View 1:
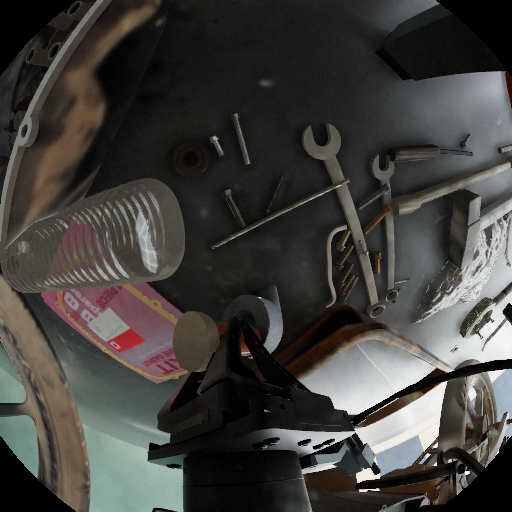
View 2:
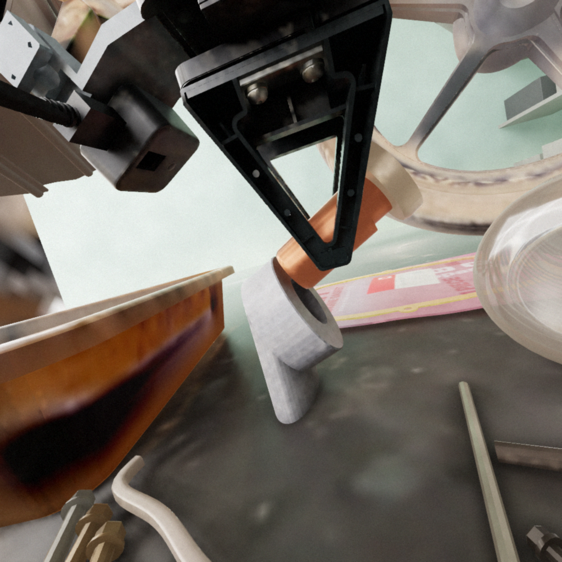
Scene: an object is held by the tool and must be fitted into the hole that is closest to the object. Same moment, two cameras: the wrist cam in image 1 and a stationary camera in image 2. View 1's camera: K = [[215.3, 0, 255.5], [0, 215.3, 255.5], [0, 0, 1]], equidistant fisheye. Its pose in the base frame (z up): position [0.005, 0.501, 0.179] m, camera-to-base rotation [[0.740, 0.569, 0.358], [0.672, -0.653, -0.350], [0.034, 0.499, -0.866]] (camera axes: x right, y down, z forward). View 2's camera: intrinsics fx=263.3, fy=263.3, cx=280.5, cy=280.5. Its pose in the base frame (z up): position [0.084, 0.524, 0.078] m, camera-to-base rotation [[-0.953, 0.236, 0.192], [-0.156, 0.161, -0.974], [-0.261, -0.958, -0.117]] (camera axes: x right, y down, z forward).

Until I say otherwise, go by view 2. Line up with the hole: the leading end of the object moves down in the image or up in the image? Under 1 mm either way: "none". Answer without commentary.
down
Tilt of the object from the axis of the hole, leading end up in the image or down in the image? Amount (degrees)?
down, 4 deg
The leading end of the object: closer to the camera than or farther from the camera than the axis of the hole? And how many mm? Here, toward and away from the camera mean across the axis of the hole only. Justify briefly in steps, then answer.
View 2: leading end at (292, 271), hole at (309, 299)
View 1: leading end at (249, 340), hole at (242, 325)
Let g be the gap along the axis, d the offset away from view 2's camera, and s the offset downward in view 2
s ≈ -17.0 mm
In view 2 it looks 1.9 mm out along the axis: 0.97 g + 0.23 d + 0.01 s = 1.9
In view 1 it looks 11.3 mm across the axis (down is positive): 0.53 d - 0.85 s = 11.3
Solving: g = 3.5 mm, d = -5.9 mm
Answer: closer, 5.9 mm
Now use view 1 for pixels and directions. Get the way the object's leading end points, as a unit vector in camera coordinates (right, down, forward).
[0.59, 0.30, 0.75]
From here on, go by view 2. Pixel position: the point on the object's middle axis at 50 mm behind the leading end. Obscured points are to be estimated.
(371, 198)
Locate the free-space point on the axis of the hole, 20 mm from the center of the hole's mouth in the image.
(340, 276)
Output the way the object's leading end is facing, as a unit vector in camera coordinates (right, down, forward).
[-0.70, 0.65, 0.28]
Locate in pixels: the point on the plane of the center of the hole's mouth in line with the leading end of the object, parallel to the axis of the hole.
(287, 275)
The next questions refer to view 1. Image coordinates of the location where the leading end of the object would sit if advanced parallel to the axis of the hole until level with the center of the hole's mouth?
(252, 340)
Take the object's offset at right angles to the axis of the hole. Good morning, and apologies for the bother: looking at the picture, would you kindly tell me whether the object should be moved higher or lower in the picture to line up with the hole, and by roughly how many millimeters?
Higher, by 11.9 mm
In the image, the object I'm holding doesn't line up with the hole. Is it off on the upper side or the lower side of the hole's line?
lower
